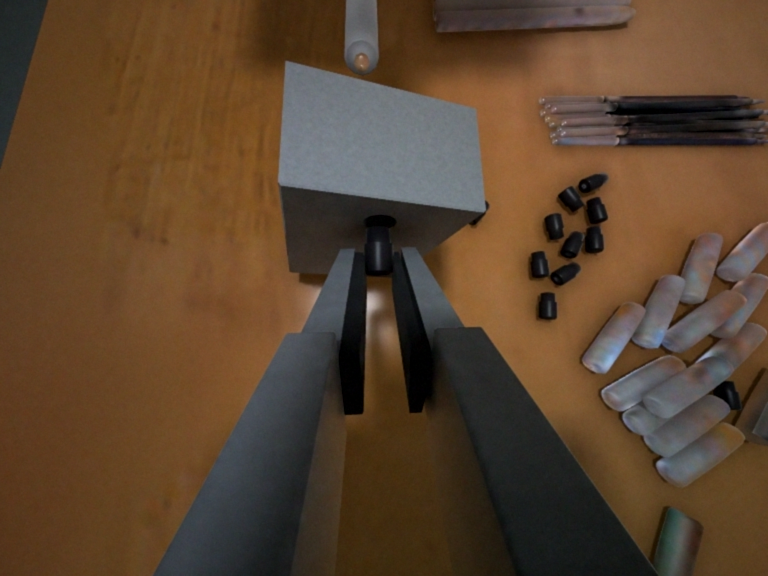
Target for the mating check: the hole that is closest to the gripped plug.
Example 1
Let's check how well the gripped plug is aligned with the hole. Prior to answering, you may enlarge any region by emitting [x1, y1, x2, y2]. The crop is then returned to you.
[320, 200, 420, 300]
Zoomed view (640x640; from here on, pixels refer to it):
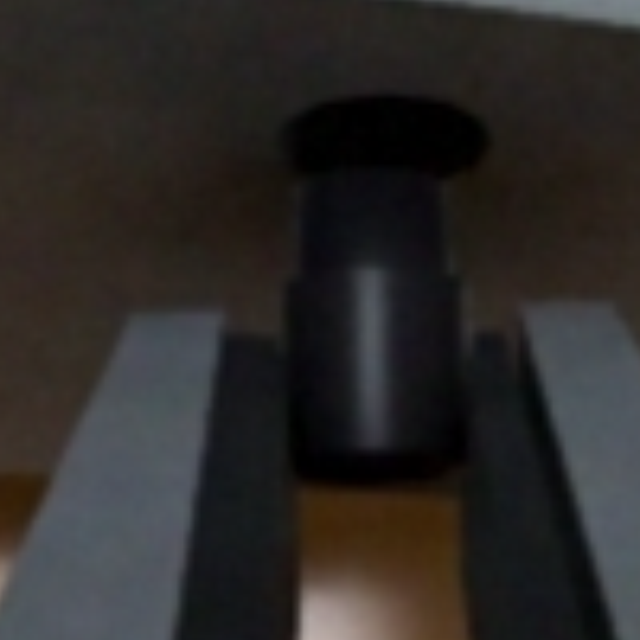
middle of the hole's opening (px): [382, 144]
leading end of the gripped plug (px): [371, 189]
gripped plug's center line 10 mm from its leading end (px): [376, 418]
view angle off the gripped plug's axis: 73 deg
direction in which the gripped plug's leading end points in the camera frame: [-0.02, -1.00, 0.09]
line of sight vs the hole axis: 65 deg
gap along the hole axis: 1.9 mm
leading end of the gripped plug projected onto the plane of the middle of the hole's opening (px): [370, 148]
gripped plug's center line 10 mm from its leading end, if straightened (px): [374, 412]
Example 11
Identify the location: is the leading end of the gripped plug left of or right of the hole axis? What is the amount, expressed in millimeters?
left, 0.5 mm
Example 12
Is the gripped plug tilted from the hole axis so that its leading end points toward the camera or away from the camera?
toward
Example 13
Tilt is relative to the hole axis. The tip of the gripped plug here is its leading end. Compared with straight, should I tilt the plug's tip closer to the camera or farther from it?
Farther from the camera.
